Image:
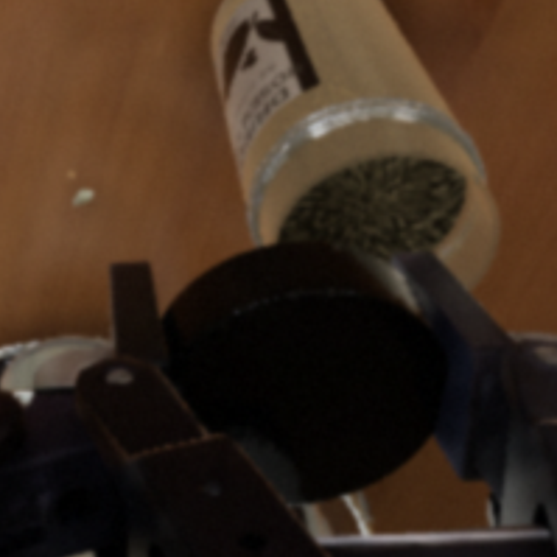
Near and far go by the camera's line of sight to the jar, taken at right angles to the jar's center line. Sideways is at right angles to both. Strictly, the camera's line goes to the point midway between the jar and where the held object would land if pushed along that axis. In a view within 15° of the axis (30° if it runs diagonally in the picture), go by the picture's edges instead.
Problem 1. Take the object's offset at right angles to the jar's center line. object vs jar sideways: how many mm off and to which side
20.3 mm, left
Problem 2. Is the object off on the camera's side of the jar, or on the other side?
the other side
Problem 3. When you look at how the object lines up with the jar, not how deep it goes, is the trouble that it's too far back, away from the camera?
Yes
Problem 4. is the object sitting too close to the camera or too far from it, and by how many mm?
too far from the camera, 1.1 mm
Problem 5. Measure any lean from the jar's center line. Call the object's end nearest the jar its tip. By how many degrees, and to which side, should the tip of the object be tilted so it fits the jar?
3° to the right
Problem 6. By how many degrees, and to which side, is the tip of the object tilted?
3° to the left
